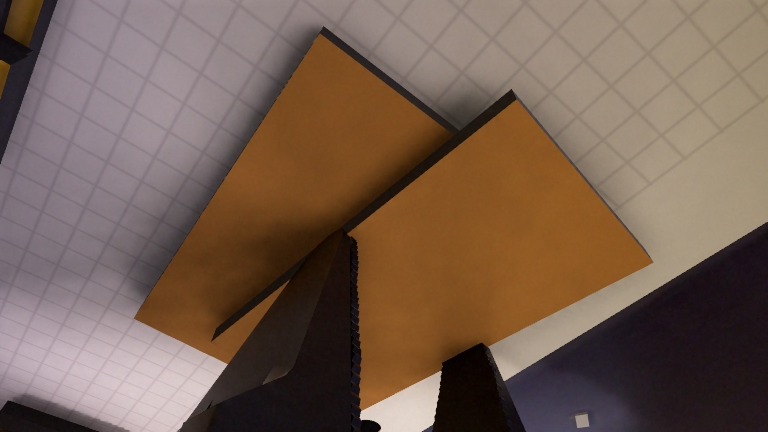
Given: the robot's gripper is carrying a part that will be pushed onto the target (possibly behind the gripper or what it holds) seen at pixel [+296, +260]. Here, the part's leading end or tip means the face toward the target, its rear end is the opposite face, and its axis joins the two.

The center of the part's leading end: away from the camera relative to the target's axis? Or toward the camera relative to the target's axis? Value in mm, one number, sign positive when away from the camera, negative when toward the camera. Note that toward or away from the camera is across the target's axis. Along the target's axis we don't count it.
3
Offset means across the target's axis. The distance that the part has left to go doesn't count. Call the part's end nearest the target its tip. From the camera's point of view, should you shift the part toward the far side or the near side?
The near side
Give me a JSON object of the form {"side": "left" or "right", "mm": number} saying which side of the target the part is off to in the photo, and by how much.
{"side": "right", "mm": 17}
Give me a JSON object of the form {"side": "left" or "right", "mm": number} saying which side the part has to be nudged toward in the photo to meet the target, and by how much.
{"side": "left", "mm": 17}
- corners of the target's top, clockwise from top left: (324, 27), (524, 188), (281, 390), (120, 316)
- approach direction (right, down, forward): [0.03, -0.59, 0.80]
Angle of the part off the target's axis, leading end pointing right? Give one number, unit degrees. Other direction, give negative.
0
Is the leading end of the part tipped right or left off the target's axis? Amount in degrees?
0°
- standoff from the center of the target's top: 1 mm
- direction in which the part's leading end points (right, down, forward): [0.02, -0.59, 0.80]
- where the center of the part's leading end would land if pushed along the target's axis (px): (405, 285)
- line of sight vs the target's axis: 43°
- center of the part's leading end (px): (405, 290)
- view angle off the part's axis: 45°
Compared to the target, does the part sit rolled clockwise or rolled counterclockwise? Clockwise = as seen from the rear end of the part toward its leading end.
clockwise
